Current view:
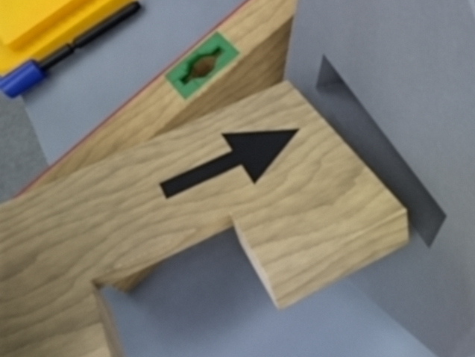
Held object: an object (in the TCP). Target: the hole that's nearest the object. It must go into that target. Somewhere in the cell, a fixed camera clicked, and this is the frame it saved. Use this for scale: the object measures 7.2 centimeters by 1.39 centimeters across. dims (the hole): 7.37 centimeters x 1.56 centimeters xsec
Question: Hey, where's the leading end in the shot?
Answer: (341, 152)
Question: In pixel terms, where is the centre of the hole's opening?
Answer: (371, 143)
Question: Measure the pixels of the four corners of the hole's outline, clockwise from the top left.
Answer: (323, 53), (447, 215), (429, 249), (315, 88)
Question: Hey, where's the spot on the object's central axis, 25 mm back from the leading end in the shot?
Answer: (269, 186)
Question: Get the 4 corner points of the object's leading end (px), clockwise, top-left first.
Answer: (287, 79), (407, 209), (409, 243), (294, 110)
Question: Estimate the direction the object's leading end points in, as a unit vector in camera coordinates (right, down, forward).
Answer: [0.89, -0.41, 0.21]
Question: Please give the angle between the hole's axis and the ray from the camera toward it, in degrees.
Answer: 59
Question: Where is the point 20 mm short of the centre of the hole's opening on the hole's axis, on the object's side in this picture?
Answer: (315, 156)
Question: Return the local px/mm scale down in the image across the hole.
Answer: 3.2
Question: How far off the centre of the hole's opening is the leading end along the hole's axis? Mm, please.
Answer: 11.1 mm
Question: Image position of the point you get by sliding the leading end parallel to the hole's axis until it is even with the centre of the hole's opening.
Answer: (372, 144)
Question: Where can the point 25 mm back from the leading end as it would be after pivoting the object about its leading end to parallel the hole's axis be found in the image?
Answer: (267, 170)
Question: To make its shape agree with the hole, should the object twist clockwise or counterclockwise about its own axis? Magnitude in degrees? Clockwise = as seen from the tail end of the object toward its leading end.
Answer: 11° clockwise
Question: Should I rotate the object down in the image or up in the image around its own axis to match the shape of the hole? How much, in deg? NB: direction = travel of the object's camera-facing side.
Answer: 11° down
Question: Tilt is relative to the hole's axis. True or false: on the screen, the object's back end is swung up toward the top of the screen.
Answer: False
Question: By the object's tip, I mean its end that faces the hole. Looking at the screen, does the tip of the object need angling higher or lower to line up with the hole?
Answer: Lower
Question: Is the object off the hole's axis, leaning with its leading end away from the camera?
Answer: No
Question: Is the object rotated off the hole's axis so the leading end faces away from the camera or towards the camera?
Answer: Towards
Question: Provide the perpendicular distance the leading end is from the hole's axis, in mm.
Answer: 0.5
